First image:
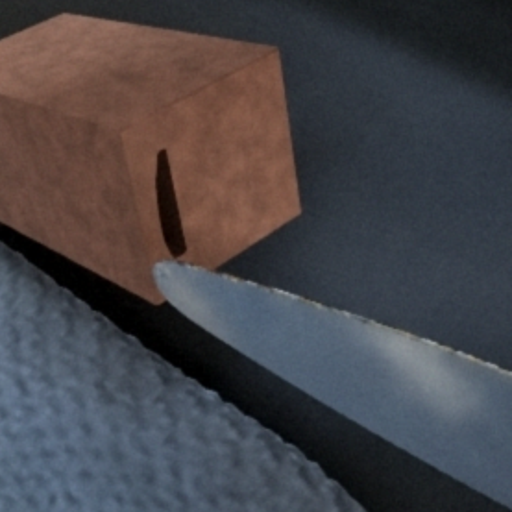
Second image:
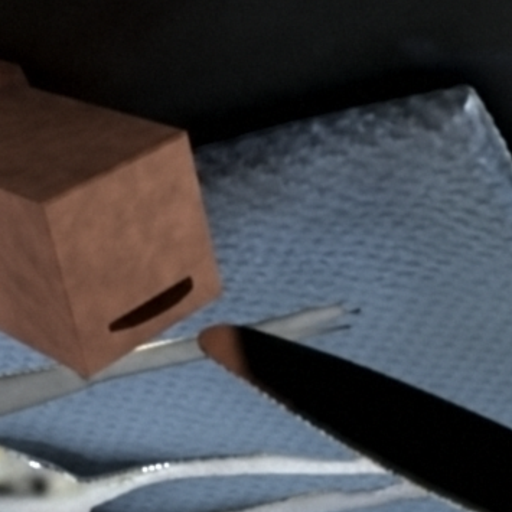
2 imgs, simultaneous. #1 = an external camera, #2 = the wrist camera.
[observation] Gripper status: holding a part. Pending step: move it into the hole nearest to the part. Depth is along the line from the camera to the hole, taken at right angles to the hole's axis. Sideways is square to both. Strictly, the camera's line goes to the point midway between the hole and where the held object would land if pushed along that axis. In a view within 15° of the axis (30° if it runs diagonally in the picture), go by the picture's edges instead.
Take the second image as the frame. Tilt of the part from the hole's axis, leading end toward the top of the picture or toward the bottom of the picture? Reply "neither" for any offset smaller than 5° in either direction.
neither
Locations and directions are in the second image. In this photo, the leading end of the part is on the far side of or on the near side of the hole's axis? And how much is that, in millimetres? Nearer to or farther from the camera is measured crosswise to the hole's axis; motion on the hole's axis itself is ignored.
Far side, 10 mm
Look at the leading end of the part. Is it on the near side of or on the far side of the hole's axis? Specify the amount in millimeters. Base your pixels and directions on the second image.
Far side, 10 mm
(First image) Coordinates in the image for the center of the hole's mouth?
(167, 206)
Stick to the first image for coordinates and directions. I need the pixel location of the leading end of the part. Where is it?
(154, 274)
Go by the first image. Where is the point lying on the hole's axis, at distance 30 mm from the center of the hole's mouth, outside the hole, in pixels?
(323, 268)
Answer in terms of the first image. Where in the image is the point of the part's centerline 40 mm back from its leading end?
(378, 386)
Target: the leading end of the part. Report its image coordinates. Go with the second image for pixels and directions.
(203, 330)
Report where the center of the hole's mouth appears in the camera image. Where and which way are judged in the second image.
(152, 308)
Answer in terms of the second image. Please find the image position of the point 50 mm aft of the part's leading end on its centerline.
(400, 425)
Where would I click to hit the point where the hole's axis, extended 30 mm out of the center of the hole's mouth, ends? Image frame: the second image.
(262, 356)
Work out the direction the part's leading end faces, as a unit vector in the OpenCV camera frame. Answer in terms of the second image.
[-0.72, -0.13, 0.68]
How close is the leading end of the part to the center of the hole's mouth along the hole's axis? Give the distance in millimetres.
4 mm
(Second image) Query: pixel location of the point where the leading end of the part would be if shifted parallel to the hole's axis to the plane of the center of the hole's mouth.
(191, 325)
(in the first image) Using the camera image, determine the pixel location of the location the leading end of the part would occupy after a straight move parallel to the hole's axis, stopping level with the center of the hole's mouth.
(139, 267)
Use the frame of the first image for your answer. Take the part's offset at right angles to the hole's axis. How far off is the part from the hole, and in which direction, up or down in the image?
10 mm down
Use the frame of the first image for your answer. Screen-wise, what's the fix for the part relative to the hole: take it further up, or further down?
Take it further up on the screen.
